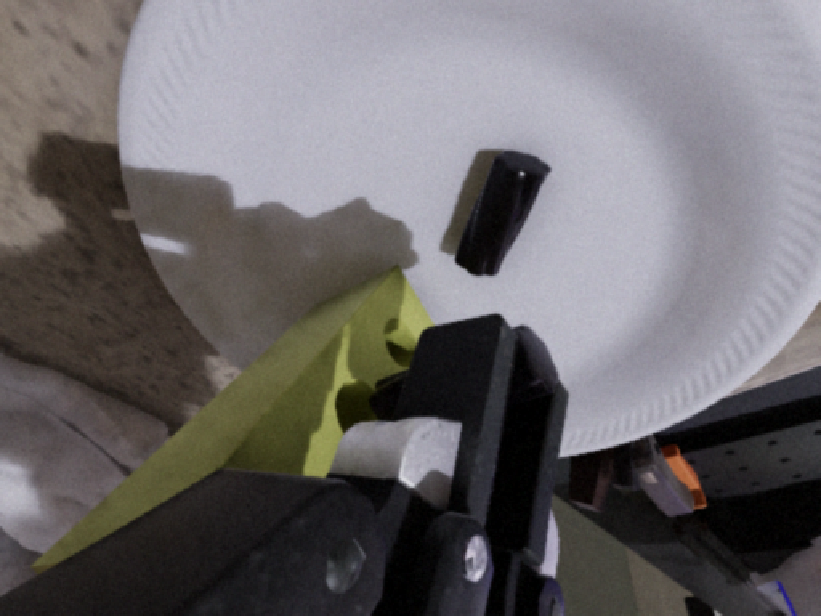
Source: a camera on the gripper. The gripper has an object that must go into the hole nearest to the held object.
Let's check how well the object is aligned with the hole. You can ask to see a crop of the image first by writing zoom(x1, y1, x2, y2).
zoom(280, 190, 620, 530)
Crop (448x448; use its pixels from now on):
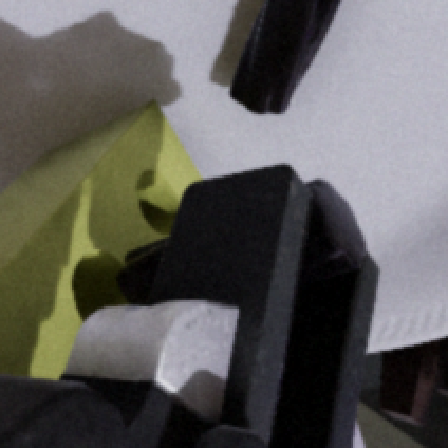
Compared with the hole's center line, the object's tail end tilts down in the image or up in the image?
up
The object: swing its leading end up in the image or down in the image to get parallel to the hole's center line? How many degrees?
3° up
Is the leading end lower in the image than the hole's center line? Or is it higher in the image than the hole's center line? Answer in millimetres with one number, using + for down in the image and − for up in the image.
1.8
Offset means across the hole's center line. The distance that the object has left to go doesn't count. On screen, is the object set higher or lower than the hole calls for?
lower
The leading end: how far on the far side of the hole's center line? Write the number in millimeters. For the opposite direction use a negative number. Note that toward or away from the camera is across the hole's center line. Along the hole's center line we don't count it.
-0.3
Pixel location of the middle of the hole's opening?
[104, 290]
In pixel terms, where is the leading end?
[142, 289]
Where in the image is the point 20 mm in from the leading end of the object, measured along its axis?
[228, 257]
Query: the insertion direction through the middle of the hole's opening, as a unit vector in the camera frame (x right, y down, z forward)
[-0.81, 0.34, 0.48]
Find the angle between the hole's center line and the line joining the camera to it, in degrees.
50
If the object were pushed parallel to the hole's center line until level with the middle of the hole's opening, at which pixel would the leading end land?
[105, 299]
